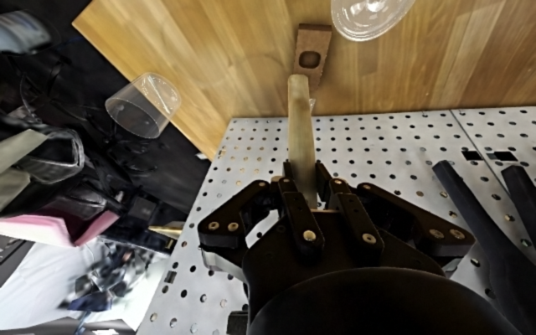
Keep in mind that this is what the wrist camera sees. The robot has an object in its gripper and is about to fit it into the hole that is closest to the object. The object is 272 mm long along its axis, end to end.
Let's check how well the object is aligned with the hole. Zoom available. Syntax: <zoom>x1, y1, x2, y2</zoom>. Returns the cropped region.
<zoom>240, 50, 370, 180</zoom>
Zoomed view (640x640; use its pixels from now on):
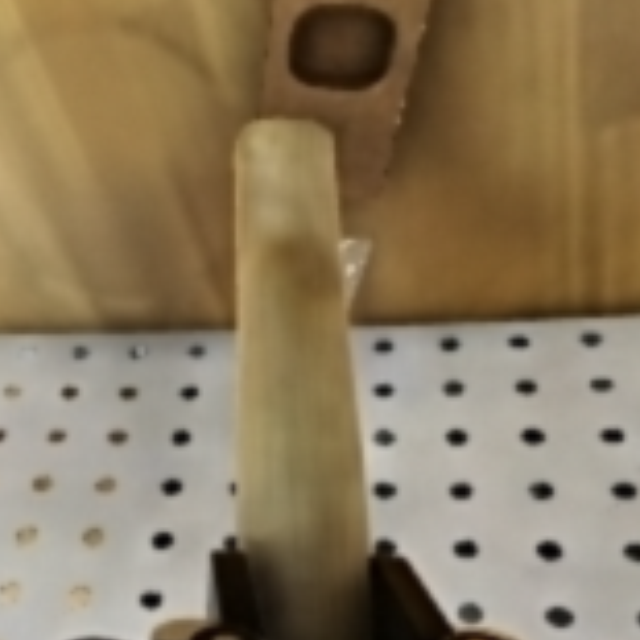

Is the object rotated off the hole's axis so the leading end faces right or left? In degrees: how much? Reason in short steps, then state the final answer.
Leading end at (283, 148)
50 mm back along its center line: (288, 275)
If it were straight, that would be at (270, 248)
The difference has a component of 19.8 px right
At about 3.99 px/mm, that's 19.8 / 3.99 = 5.0 mm
Its rear end leans asin(5.0 / 50) = 6° that way, so its leading end points left
So: 6 deg left

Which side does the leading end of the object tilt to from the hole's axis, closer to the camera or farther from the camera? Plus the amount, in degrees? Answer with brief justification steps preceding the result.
Leading end at (283, 148)
50 mm back along its center line: (288, 275)
If it were straight, that would be at (270, 248)
The difference has a component of 28.4 px farther from the camera
At about 3.55 px/mm, that's 28.4 / 3.55 = 8.0 mm
Its rear end leans asin(8.0 / 50) = 9° that way, so its leading end points closer to the camera
So: 9 deg closer

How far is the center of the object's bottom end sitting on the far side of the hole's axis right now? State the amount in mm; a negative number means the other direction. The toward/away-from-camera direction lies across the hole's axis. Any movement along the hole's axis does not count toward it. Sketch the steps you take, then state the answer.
Leading end at (283, 148), hole at (341, 48)
Gap along the axis ≈ 32.2 mm
Pushed straight in, it lands at (289, 96)
Its miss has a component of 47.9 px farther from the camera
Scale that way ≈ 3.62 px/mm
Offset = 47.9 / 3.62 = 13.2 mm
So: 13.2

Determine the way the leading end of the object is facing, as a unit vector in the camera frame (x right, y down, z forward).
[0.05, -0.89, 0.46]
